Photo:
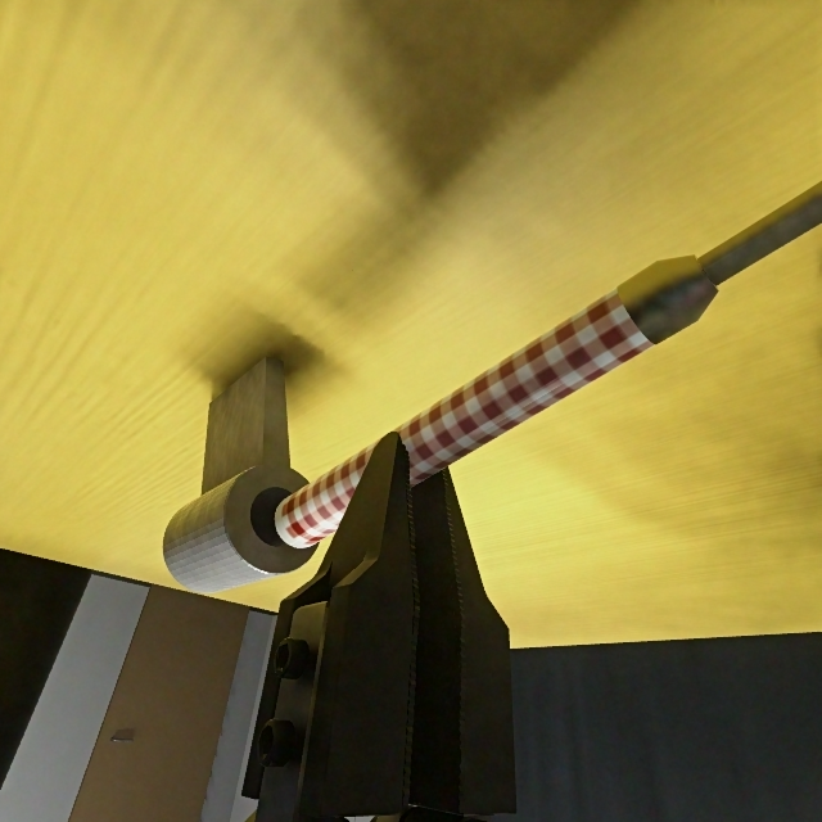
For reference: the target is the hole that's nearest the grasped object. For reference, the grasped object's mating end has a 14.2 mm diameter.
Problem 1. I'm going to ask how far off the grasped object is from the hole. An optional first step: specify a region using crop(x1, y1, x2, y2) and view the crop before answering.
crop(180, 440, 370, 630)
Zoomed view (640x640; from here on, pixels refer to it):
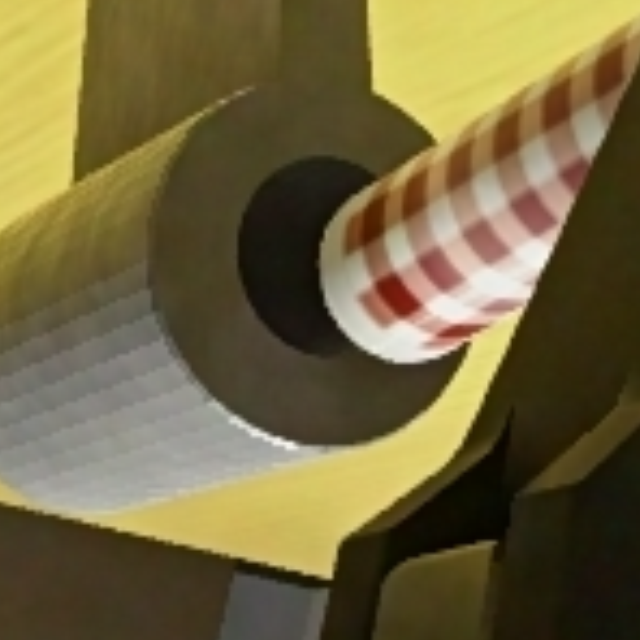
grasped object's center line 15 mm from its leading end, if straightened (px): [500, 239]

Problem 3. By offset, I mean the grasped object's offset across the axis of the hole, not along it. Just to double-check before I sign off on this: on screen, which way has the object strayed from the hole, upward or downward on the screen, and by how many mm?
Downward, 3.8 mm

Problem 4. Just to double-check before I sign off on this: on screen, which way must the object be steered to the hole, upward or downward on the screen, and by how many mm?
Upward, 3.8 mm
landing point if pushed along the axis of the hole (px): [309, 311]
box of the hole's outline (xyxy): [237, 156, 416, 358]
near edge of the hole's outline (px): [243, 288]
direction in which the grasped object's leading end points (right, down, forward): [-0.66, 0.46, 0.59]

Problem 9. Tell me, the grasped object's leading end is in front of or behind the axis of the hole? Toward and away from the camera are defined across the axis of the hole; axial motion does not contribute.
in front
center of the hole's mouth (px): [330, 255]
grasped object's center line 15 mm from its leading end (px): [494, 216]
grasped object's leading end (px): [388, 281]
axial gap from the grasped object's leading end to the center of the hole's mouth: 12.2 mm

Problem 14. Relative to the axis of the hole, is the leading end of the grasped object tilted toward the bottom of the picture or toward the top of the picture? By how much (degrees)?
6.6 degrees down

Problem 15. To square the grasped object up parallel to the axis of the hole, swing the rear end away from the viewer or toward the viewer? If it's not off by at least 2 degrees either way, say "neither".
neither
